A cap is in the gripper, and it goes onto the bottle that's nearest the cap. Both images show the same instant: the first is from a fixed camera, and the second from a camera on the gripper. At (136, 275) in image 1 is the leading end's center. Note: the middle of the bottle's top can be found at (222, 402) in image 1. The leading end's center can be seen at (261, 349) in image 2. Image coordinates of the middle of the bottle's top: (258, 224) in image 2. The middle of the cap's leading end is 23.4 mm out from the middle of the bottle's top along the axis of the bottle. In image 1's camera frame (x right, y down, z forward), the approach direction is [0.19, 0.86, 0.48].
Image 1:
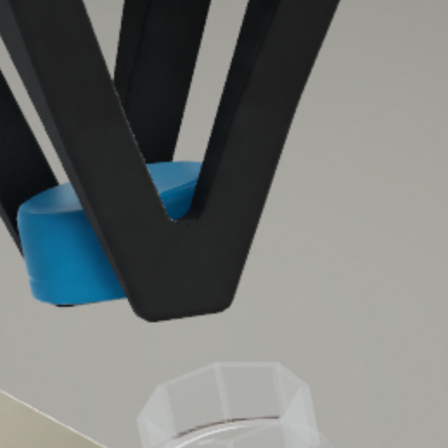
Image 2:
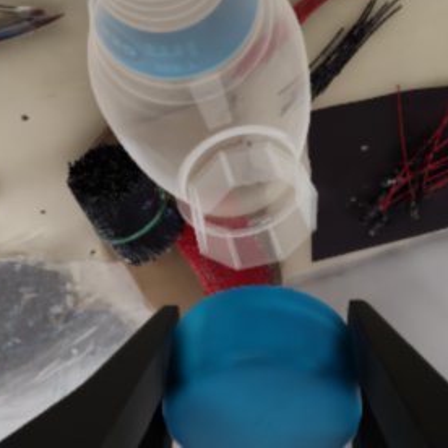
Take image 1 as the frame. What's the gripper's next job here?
Swing the cap's rear end 15 degrees towards the camera, pivoting on its leading end. Move the cap 9.0 mm right and 2.9 mm towards the camera. Then push it straight on.

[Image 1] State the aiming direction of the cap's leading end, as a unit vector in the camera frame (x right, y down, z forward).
[0.21, 0.95, 0.22]

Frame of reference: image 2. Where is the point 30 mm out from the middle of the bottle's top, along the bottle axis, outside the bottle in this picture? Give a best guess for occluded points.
(304, 348)

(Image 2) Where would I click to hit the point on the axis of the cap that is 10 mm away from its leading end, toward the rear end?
(261, 399)

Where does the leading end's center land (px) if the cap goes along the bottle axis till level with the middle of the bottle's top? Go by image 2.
(232, 254)

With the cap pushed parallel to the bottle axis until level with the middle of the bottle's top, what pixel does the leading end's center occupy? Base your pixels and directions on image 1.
(163, 405)
